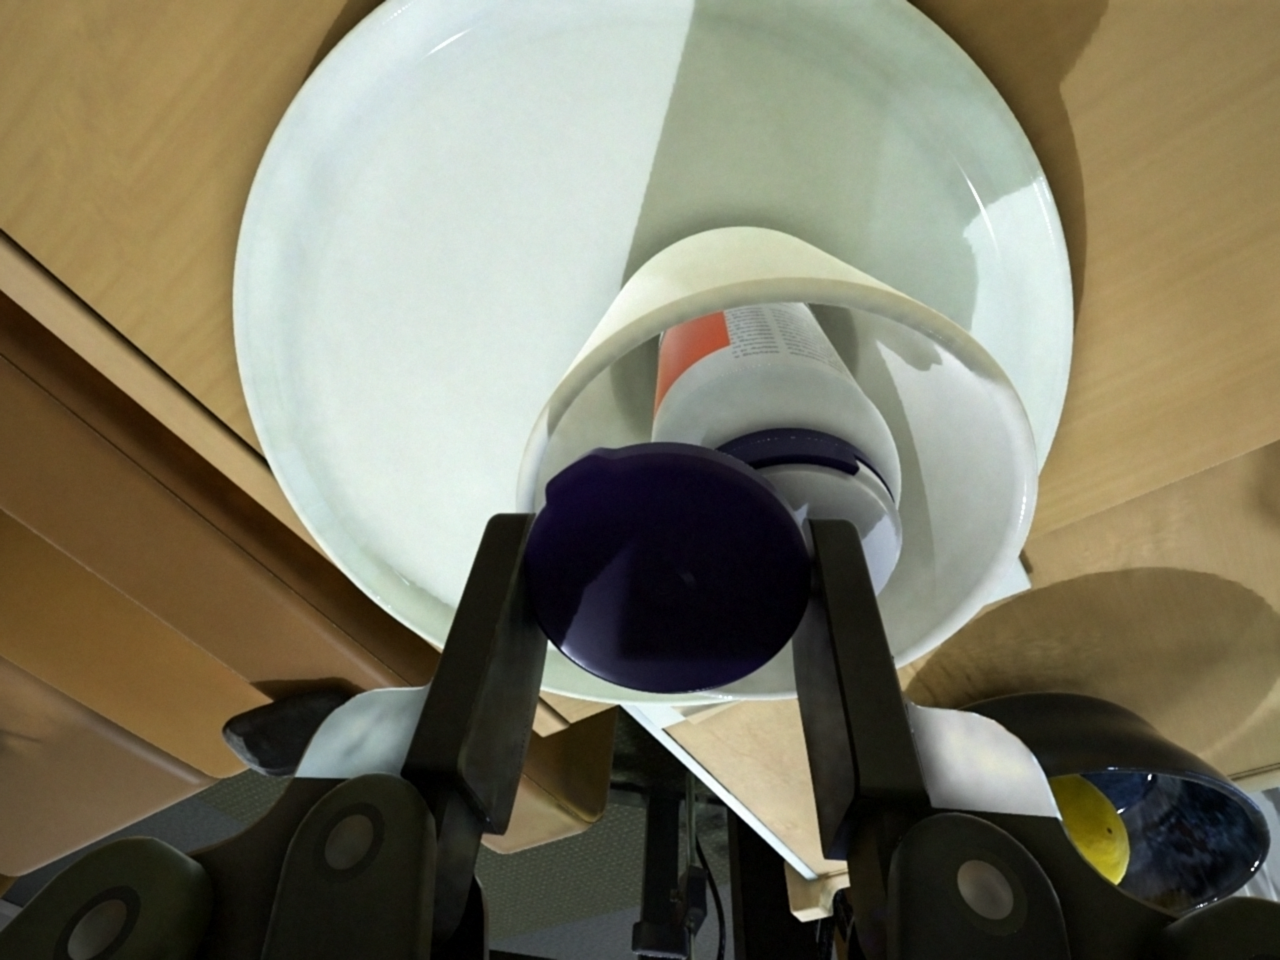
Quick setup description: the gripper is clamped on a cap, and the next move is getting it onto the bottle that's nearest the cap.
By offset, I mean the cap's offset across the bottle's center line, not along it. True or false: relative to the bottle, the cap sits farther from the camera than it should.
False

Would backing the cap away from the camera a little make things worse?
No

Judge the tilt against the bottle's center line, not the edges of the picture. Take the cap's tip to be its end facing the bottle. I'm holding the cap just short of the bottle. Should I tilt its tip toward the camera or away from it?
Toward the camera.

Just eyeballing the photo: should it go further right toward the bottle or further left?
It should go further right.

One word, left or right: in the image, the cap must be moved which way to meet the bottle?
right
